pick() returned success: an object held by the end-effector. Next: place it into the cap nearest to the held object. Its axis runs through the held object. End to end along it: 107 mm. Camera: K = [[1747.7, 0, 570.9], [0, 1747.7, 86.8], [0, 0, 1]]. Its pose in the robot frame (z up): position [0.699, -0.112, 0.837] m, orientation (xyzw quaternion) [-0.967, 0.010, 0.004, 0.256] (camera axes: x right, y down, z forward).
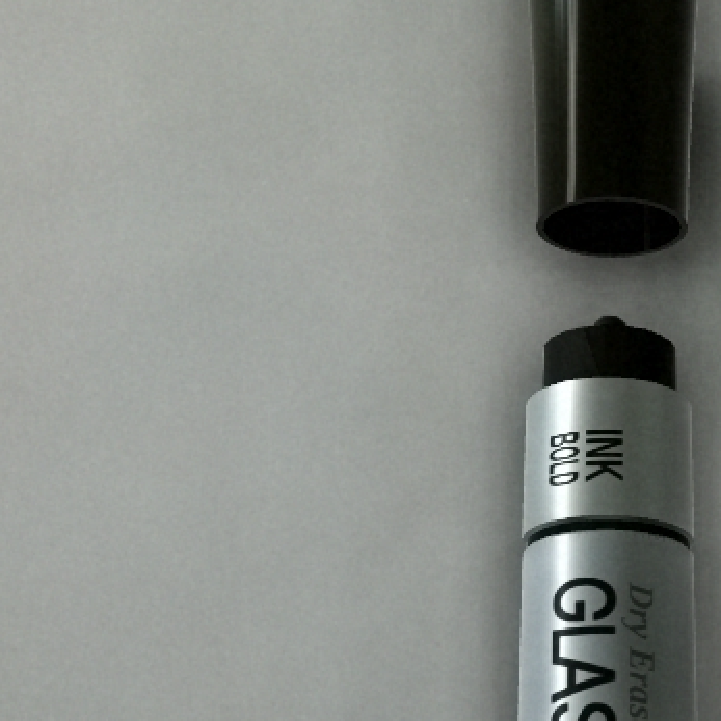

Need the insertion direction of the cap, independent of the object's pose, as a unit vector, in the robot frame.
[0.03, 1.00, 0.03]

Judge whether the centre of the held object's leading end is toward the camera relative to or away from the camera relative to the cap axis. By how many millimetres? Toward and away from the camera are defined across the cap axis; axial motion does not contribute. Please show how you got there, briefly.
Leading end at (609, 316), cap at (611, 228)
Gap along the axis ≈ 11.6 mm
Pushed straight in, it lands at (610, 210)
Its miss has a component of 18.0 px toward the camera
Scale that way ≈ 3.79 px/mm
Offset = 18.0 / 3.79 = 4.7 mm
Answer: toward, 4.7 mm

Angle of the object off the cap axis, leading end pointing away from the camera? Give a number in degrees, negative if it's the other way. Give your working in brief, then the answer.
If it were straight, the object would be seen about 70° from end-on
It's seen about 66° from end-on
Its tail end leans 70 - 66 = 4° toward the camera, so its leading end points away from the camera
Answer: 4

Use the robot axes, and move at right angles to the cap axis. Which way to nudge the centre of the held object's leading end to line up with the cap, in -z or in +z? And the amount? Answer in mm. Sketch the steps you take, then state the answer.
Move right ≈ 0.2 mm, along [1.00, -0.03, 0.00]
Move away from the camera ≈ 4.8 mm, along [0.01, 0.03, -1.00]
z: 0.2 × 0.0 + 4.8 × -1.0 = -4.8 mm
Answer: -z, 4.8 mm

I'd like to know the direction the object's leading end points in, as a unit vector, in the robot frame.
[0.03, 1.00, -0.03]

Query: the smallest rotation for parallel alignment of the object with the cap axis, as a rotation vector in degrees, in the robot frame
[3, 0, 0]
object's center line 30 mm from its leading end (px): (608, 617)
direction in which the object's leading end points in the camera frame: [0.01, -0.86, 0.52]
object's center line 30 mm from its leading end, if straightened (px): (608, 622)
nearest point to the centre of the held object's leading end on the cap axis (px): (611, 332)
